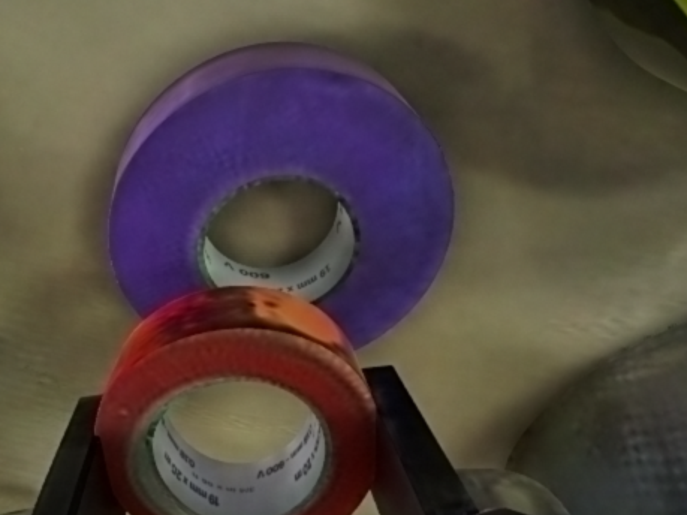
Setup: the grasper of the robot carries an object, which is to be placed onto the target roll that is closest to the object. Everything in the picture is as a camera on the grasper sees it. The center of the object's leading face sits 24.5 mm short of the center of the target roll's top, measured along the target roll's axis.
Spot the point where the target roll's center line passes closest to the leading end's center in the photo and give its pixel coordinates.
x=293, y=326
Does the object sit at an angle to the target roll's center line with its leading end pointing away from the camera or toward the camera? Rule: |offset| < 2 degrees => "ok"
Away
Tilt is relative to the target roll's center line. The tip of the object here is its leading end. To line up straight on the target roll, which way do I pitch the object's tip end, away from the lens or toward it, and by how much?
Toward the lens, 13.3°
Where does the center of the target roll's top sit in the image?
x=280, y=252
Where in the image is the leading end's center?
x=237, y=402
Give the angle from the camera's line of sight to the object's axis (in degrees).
35.4 degrees
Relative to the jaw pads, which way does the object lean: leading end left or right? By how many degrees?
Right, 0.2 degrees
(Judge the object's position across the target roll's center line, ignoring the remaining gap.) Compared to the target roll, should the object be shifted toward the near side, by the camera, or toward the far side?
Toward the near side, 19 mm.
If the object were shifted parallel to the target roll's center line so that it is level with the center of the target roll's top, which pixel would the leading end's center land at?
x=232, y=324
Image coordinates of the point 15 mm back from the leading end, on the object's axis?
x=239, y=451
